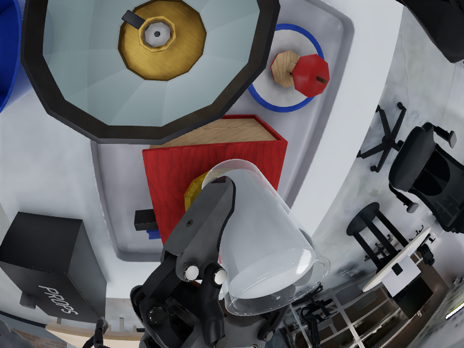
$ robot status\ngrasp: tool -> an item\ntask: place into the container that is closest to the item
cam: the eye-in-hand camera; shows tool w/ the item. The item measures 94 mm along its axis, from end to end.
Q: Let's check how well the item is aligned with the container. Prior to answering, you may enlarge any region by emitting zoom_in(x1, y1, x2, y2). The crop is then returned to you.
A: zoom_in(60, 88, 320, 348)
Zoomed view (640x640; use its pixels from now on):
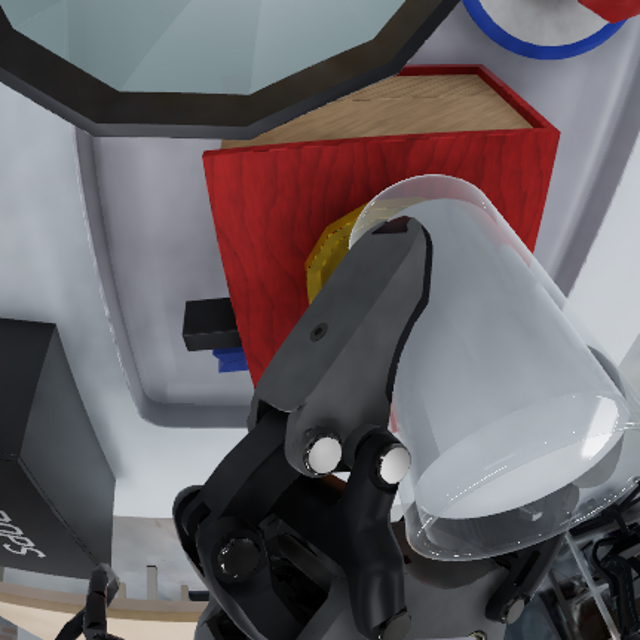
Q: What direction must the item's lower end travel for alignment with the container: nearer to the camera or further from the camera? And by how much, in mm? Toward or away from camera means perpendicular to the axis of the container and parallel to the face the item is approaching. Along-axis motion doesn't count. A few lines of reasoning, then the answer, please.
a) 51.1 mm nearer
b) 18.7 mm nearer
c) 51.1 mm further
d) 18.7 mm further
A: Leading end at (422, 237), container at (395, 280)
Gap along the axis ≈ 5.8 mm
Pushed straight in, it lands at (417, 227)
Its miss has a component of 41.1 px nearer to the camera
Scale that way ≈ 2.2 px/mm
Offset = 41.1 / 2.2 = 18.7 mm
=> d
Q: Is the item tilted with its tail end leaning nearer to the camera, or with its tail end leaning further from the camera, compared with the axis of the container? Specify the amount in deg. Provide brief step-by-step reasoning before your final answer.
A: If it were straight, the item would be seen about 40° from end-on
It's seen about 39° from end-on
Its tail end leans 40 - 39 = 1° nearer to the camera, so its leading end points further from the camera
=> nearer, 1 deg
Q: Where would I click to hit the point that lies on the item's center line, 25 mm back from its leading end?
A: (445, 288)
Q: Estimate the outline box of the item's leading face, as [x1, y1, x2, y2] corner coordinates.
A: [349, 172, 490, 293]
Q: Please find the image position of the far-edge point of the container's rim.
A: (415, 326)
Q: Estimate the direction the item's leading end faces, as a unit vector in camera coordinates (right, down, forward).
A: [-0.26, -0.53, 0.80]
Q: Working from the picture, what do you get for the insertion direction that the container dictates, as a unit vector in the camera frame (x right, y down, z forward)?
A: [-0.27, -0.55, 0.79]
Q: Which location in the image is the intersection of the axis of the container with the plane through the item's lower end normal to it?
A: (399, 291)
